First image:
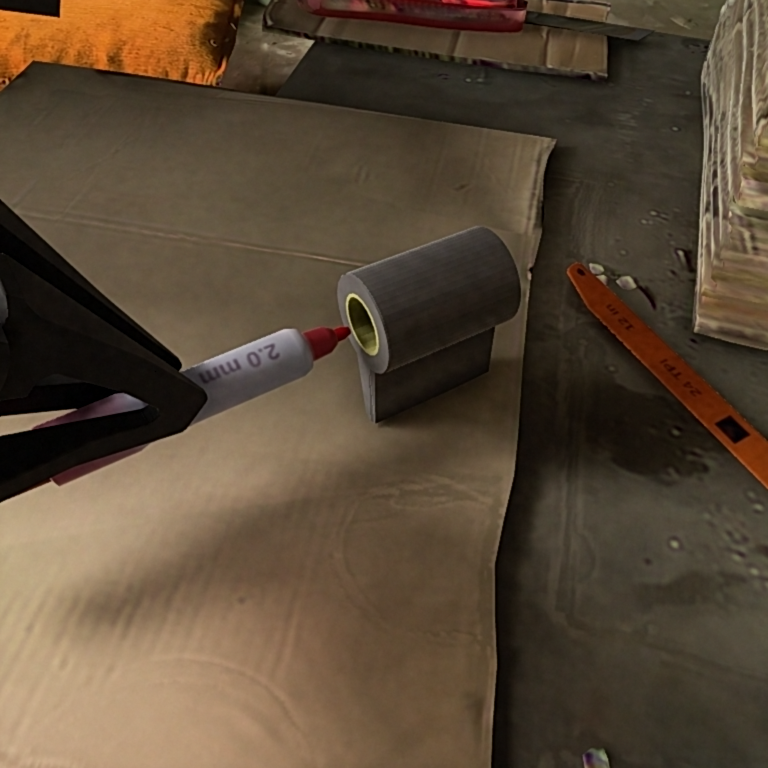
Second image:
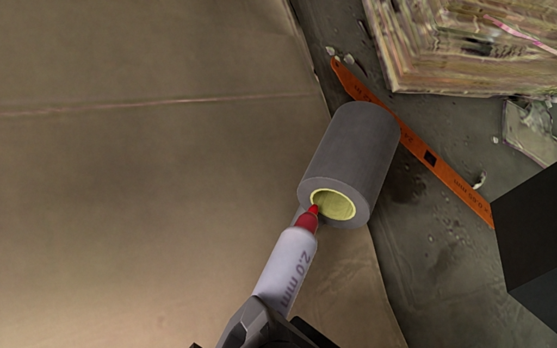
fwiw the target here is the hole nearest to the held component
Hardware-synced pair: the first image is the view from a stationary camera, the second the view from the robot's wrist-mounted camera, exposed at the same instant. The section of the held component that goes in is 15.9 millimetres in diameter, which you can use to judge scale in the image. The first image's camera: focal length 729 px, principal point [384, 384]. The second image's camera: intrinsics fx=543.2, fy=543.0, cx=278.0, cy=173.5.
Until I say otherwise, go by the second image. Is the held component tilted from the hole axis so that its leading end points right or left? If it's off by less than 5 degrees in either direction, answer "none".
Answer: none
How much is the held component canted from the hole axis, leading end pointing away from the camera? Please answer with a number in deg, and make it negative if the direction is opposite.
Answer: -1.3
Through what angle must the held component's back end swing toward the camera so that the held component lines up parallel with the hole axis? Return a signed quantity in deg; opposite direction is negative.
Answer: 1.3
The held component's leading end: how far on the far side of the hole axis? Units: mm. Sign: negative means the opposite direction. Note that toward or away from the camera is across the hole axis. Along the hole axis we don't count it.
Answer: 3
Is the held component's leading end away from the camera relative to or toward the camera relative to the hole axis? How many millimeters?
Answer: Away, 3 mm
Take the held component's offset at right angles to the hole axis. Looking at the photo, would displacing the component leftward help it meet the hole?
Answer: No
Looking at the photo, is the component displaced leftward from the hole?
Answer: Yes
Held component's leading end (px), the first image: [350, 329]
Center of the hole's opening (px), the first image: [361, 324]
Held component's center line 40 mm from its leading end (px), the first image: [234, 377]
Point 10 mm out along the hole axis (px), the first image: [333, 336]
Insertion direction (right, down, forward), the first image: [0.86, -0.37, 0.35]
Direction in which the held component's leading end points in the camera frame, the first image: [0.86, -0.39, 0.34]
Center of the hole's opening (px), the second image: [332, 204]
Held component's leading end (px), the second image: [315, 205]
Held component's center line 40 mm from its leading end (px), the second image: [279, 283]
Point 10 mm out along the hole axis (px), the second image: [324, 222]
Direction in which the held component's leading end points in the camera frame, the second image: [0.39, -0.73, 0.56]
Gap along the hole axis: 2 mm
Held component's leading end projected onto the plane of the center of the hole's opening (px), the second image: [317, 202]
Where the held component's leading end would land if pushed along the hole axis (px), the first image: [354, 327]
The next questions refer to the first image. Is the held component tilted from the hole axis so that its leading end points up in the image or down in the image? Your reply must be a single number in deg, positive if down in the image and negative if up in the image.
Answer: -1.2
